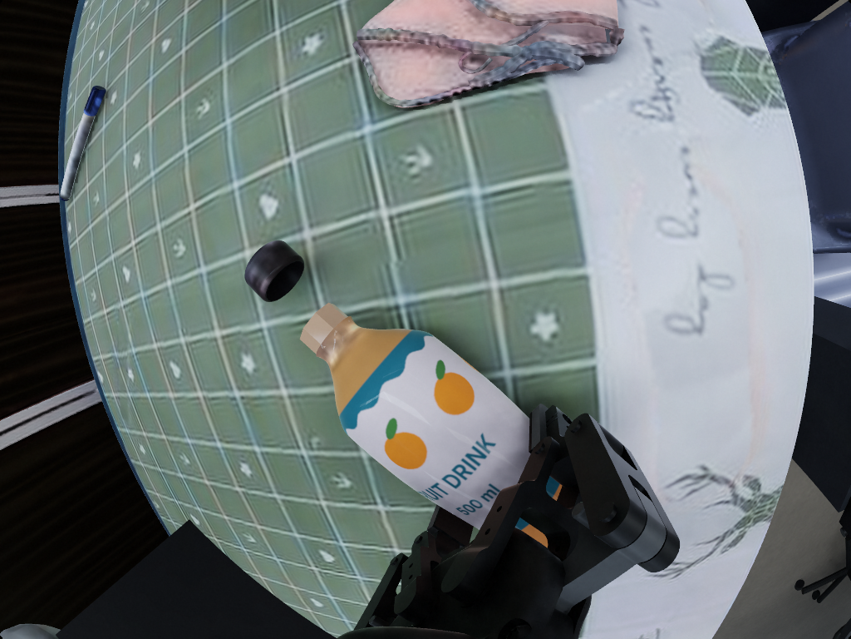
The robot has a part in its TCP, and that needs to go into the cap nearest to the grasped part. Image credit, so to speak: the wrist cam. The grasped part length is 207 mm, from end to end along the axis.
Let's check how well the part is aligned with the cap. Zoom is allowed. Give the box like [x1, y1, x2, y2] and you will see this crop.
[210, 170, 440, 400]
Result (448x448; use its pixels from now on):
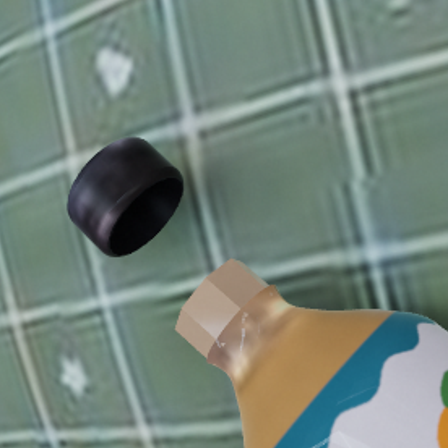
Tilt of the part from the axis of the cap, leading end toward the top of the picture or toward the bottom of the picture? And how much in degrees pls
Down, 1°
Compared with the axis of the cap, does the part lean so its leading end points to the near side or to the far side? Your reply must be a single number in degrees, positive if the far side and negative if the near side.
-1
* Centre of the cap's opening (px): (146, 216)
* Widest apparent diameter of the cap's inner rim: 98 px
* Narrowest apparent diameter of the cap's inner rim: 39 px
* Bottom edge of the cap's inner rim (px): (113, 253)
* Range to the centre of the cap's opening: 19.2 cm
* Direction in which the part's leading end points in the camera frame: [-0.77, -0.64, 0.05]
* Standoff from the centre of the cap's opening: 2.73 cm
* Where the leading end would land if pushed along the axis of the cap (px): (137, 227)
